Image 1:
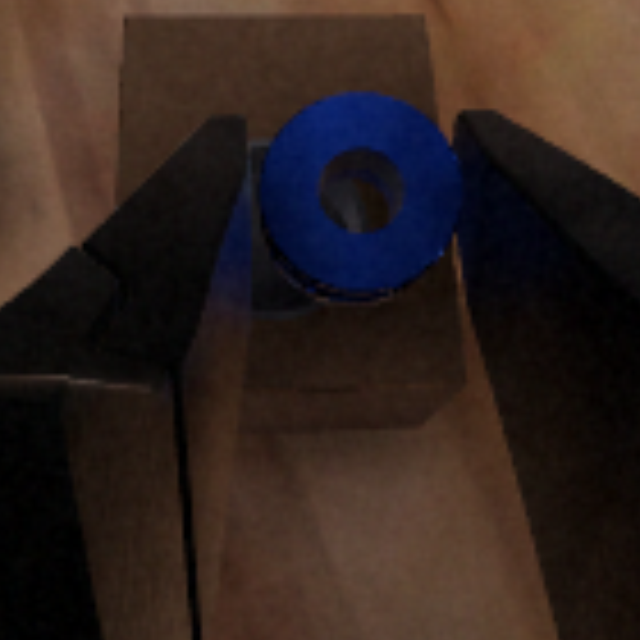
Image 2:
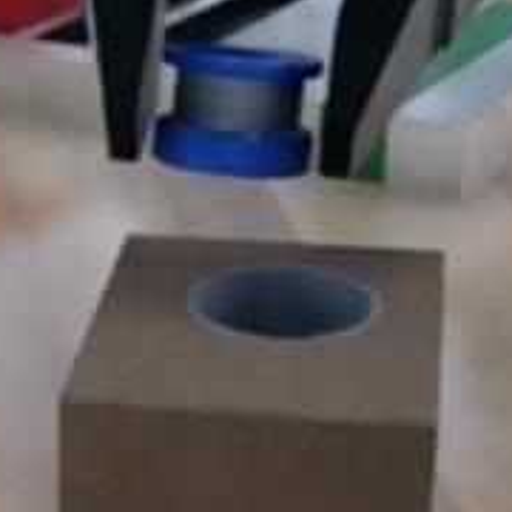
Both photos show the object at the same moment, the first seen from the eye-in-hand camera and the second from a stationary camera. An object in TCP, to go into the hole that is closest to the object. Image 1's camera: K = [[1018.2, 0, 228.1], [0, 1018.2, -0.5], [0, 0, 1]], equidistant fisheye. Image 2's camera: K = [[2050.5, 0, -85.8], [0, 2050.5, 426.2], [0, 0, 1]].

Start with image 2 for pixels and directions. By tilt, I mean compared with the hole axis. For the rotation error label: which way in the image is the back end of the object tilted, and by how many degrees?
Right, 5°

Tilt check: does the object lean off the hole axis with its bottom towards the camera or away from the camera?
towards

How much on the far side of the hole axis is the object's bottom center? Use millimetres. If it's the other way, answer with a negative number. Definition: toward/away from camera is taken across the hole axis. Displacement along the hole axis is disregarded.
5.7

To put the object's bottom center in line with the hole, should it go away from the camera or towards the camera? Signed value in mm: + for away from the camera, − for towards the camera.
-5.7

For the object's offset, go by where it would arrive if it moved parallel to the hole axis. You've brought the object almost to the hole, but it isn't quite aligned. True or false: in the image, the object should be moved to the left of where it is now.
False

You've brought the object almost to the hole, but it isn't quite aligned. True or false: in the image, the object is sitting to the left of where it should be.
True
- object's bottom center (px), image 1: (352, 216)
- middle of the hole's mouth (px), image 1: (271, 226)
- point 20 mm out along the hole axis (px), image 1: (281, 161)
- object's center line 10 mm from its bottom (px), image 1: (358, 198)
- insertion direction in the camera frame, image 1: [-0.02, 0.55, 0.83]
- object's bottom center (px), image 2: (229, 164)
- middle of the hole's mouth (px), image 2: (283, 302)
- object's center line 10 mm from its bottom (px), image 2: (239, 84)
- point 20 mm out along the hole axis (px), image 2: (290, 151)
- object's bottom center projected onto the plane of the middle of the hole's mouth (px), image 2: (225, 283)
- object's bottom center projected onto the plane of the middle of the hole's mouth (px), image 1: (335, 263)
